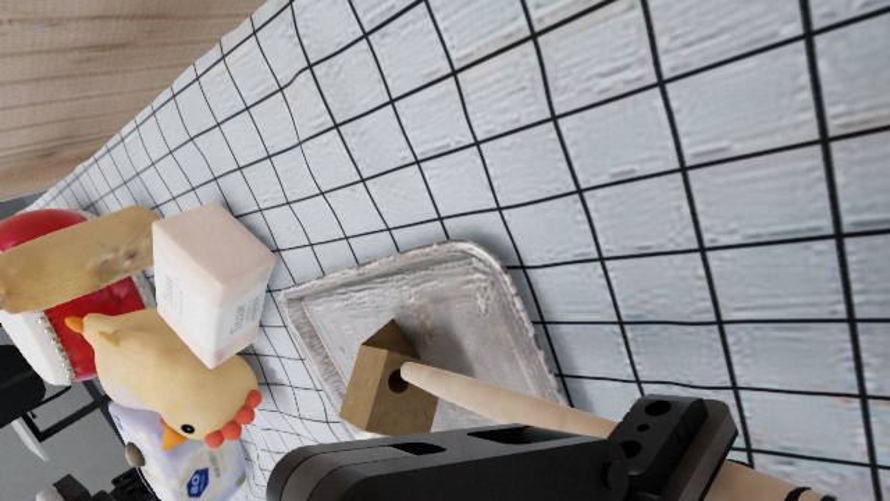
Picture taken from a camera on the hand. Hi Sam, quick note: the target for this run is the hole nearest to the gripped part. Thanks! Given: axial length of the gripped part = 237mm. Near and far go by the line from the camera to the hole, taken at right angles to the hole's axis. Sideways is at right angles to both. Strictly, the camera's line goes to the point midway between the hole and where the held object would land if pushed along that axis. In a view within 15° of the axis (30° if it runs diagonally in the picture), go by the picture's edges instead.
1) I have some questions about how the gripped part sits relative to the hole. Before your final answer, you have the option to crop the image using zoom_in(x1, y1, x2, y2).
zoom_in(330, 290, 470, 430)
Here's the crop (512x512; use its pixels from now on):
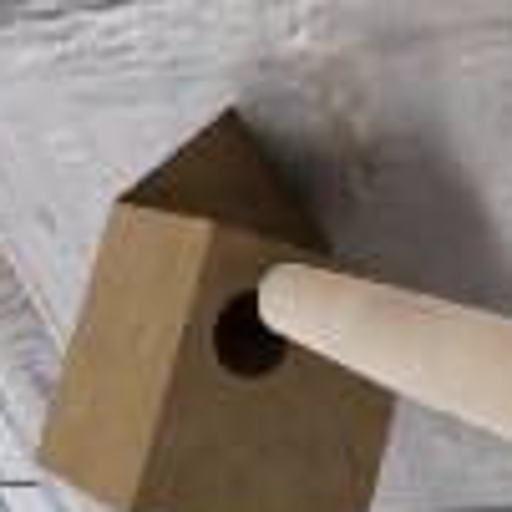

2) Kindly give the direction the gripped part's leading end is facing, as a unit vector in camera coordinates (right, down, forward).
[-0.44, 0.09, 0.89]

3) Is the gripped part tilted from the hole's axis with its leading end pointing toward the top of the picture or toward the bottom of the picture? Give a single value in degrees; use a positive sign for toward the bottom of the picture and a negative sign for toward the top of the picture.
-2

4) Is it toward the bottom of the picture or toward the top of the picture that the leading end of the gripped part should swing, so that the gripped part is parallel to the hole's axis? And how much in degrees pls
2° down

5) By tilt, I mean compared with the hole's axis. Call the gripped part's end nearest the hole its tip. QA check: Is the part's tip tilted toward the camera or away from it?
The tip is tilted 6° away from the camera.

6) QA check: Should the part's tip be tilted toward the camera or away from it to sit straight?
The tip should be tilted 6° toward the camera.

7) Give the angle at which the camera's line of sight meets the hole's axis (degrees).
29

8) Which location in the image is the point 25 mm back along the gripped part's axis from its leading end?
(347, 319)

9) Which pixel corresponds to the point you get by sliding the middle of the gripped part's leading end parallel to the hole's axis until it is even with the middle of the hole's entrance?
(250, 287)

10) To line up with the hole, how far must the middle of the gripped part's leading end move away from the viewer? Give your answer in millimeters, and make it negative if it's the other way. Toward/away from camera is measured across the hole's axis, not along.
3

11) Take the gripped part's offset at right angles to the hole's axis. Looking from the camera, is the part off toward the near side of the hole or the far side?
Near side

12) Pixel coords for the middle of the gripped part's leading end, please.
(288, 297)

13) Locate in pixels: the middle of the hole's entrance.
(253, 333)
